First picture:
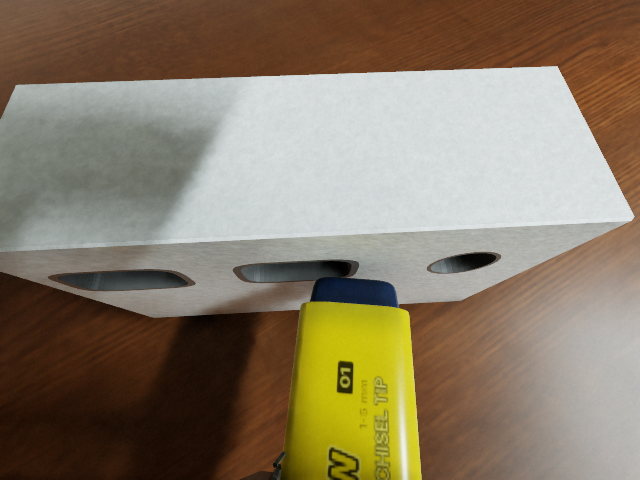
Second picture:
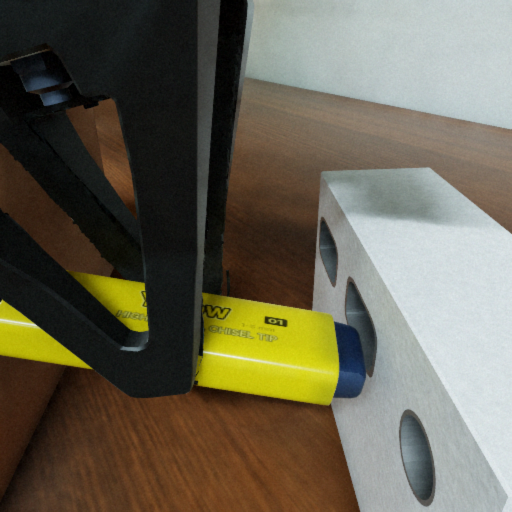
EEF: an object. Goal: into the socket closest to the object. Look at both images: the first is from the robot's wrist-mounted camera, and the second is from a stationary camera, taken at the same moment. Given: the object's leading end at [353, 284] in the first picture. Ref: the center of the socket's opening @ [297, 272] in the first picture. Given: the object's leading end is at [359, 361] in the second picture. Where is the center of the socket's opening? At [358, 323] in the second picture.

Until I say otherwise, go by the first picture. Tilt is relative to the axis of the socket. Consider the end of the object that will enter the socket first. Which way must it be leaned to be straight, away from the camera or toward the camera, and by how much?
Toward the camera, 9.3°
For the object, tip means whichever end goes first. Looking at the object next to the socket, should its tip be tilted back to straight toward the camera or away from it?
Its tip should be tilted back toward the camera.
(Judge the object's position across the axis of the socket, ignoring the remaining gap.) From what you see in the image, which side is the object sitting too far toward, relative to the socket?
The right
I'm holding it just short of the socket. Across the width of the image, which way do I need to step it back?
To the left.
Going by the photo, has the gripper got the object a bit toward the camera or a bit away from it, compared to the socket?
A bit away from the camera, 1 mm.
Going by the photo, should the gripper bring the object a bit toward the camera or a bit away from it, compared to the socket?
A bit toward the camera, 1 mm.
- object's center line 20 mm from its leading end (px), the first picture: [351, 374]
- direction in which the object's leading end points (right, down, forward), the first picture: [0.08, -0.85, 0.52]
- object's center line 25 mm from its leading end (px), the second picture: [256, 345]
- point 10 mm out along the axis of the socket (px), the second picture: [321, 325]
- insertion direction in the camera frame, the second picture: [1.00, -0.04, 0.05]
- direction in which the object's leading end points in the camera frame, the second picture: [0.99, 0.16, 0.01]
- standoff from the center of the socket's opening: 3 mm
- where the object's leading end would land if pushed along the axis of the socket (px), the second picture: [373, 360]
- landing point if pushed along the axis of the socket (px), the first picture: [352, 270]
